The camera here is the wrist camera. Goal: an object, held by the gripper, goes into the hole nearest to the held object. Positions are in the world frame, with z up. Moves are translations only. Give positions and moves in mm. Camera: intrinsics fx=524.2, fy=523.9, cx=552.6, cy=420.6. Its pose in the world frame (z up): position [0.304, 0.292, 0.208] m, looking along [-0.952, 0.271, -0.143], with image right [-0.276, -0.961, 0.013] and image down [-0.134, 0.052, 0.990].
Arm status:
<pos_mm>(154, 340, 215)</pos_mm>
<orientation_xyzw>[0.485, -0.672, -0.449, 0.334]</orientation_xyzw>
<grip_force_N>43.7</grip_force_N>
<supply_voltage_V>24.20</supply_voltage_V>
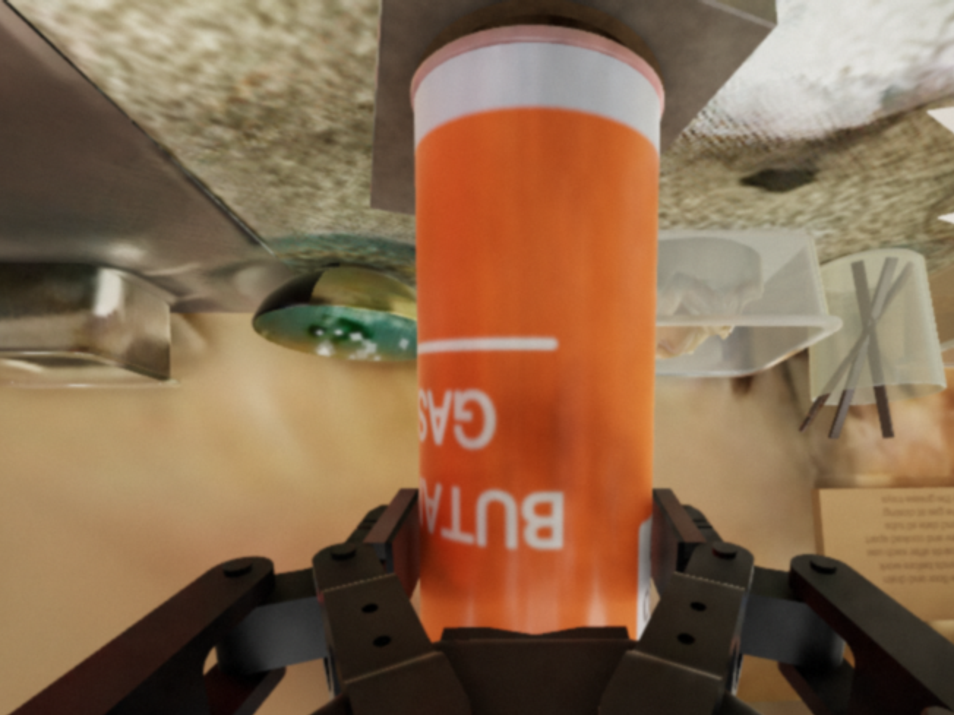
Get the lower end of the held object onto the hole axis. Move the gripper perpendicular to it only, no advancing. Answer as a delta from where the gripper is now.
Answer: (-17, 5, 0)
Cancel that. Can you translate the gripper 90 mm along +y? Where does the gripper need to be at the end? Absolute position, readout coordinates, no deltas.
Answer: (154, 430, 215)
